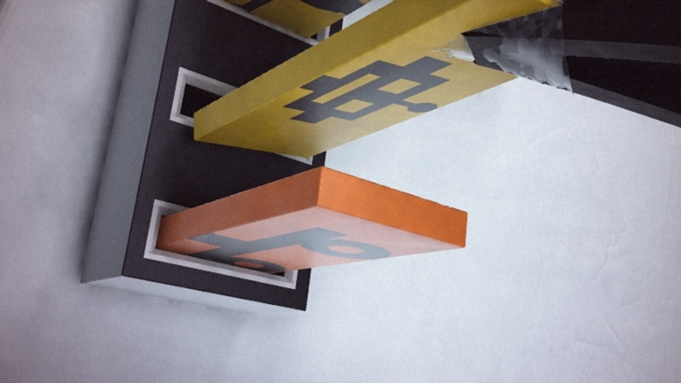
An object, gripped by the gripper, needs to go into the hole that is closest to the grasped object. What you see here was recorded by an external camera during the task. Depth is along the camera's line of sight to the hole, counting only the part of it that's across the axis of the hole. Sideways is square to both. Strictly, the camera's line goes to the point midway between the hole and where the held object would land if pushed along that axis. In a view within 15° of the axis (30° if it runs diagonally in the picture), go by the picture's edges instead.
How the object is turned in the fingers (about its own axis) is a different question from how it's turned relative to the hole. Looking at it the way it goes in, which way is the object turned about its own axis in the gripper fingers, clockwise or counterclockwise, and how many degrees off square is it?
10° counterclockwise

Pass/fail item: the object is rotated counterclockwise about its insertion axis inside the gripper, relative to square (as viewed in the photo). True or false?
True

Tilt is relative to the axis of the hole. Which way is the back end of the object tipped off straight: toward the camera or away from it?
The back end is tipped away from the camera.

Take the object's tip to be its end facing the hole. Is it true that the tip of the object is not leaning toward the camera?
No

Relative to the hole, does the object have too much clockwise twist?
No.

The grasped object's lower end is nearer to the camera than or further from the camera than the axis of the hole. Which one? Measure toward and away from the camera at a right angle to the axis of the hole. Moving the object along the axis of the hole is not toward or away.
Nearer

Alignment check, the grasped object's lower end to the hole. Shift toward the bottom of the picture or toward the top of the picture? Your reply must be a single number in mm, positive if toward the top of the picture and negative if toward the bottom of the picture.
5

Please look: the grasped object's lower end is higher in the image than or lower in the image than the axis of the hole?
Lower
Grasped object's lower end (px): (253, 136)
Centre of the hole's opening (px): (248, 118)
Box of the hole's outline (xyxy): [178, 76, 311, 156]
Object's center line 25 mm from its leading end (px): (313, 109)
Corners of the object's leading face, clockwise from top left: (192, 112), (307, 133), (308, 158), (193, 140)
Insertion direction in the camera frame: [-0.58, 0.15, 0.80]
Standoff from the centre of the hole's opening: 5 mm
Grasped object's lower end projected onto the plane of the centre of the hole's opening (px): (245, 140)
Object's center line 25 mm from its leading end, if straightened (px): (307, 113)
